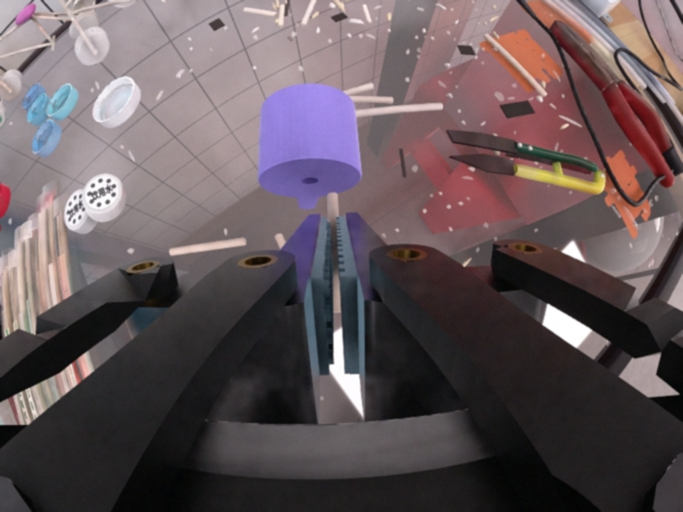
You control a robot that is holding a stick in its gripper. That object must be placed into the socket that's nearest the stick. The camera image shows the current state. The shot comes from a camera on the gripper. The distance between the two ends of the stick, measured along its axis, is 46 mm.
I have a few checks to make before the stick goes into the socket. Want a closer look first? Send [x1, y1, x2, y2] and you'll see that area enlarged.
[270, 160, 400, 290]
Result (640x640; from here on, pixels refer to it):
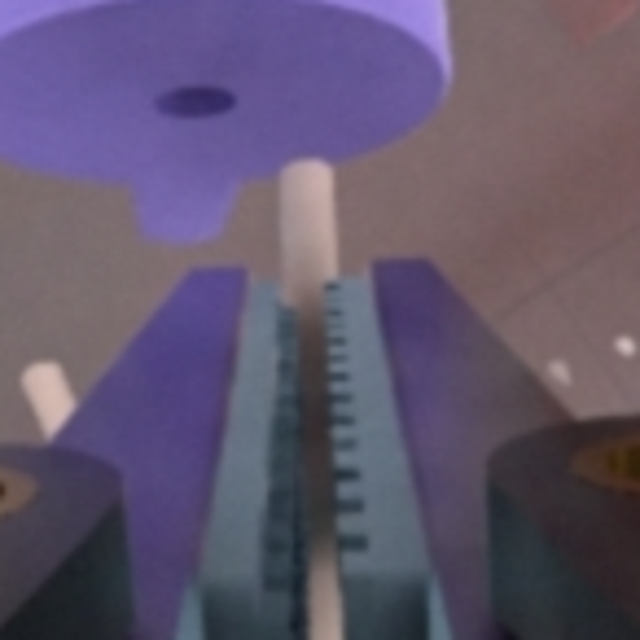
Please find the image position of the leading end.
(305, 165)
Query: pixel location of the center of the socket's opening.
(195, 102)
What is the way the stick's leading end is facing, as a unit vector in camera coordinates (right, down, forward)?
[-0.05, -0.99, 0.16]
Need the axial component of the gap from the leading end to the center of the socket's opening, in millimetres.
7
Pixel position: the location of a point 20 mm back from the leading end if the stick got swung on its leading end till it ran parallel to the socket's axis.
(320, 411)
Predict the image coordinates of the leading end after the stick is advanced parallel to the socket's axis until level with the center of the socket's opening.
(300, 81)
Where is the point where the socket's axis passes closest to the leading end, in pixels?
(198, 185)
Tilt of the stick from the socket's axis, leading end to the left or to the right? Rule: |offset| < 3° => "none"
none
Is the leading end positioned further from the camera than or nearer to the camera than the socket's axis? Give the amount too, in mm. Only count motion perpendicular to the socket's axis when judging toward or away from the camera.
3 mm nearer
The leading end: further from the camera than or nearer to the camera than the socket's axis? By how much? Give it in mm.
3 mm nearer
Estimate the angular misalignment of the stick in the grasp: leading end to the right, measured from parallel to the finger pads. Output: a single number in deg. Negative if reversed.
0.0
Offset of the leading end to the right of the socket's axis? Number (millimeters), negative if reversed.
+9
